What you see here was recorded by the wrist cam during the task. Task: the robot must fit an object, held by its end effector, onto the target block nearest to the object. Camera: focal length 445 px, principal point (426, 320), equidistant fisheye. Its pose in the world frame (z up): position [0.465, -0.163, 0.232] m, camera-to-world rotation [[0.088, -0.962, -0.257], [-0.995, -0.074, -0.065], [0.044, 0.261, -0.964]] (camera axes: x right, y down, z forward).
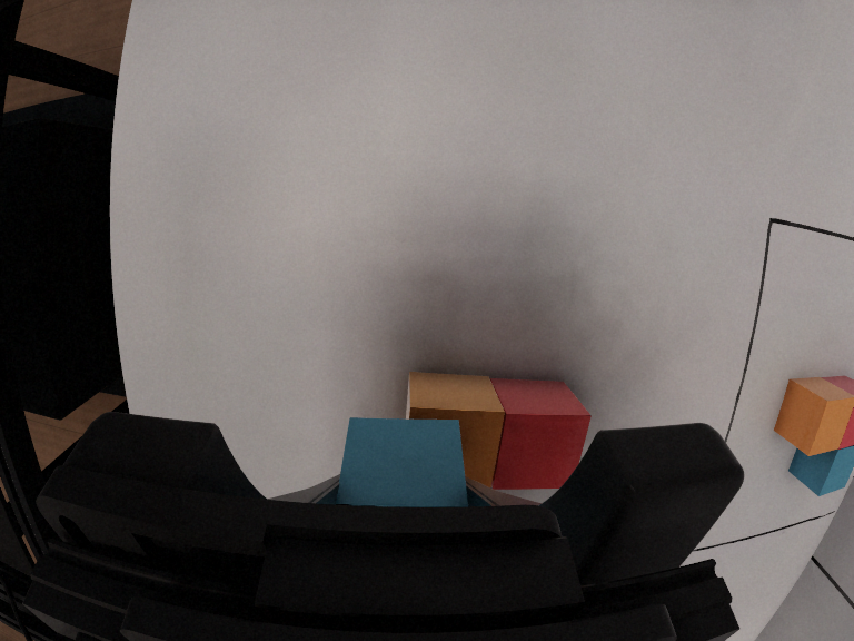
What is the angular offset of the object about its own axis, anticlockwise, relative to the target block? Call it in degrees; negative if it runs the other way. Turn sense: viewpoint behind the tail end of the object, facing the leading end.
3.6

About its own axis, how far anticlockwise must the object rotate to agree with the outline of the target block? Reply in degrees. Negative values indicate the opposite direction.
-3.6

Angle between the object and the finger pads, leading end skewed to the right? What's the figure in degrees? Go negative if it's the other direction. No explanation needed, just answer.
0.8

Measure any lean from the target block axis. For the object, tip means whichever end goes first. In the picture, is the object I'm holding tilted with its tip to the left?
No

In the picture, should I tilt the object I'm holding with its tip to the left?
Yes

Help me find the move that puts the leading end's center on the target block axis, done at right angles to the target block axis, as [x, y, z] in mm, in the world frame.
[-5.9, -21.4, 0.0]

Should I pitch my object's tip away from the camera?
Yes.

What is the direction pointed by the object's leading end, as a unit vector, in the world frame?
[0.25, 0.00, -0.97]

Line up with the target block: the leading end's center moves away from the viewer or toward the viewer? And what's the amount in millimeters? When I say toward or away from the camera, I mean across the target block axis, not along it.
Away, 9 mm

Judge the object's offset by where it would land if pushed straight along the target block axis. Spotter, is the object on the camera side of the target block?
Yes

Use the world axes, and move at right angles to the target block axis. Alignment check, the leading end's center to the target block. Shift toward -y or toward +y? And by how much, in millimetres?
-y, 21 mm

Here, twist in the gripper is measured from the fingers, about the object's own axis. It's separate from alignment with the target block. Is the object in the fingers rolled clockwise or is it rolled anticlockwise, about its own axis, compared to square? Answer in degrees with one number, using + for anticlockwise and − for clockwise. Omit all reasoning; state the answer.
0.8

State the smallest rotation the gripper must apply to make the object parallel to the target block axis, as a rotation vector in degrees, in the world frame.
[0, 14, 0]

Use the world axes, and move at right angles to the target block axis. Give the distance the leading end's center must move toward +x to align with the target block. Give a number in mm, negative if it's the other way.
-6

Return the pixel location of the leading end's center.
(404, 455)

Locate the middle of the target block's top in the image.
(452, 450)

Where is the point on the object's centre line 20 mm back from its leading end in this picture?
(403, 495)

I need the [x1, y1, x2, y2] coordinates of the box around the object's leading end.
[349, 416, 458, 487]

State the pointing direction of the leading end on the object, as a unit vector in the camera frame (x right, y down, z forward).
[-0.02, -0.49, 0.87]

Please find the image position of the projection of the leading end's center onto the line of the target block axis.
(456, 470)

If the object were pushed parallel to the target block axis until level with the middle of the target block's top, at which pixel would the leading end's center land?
(404, 436)
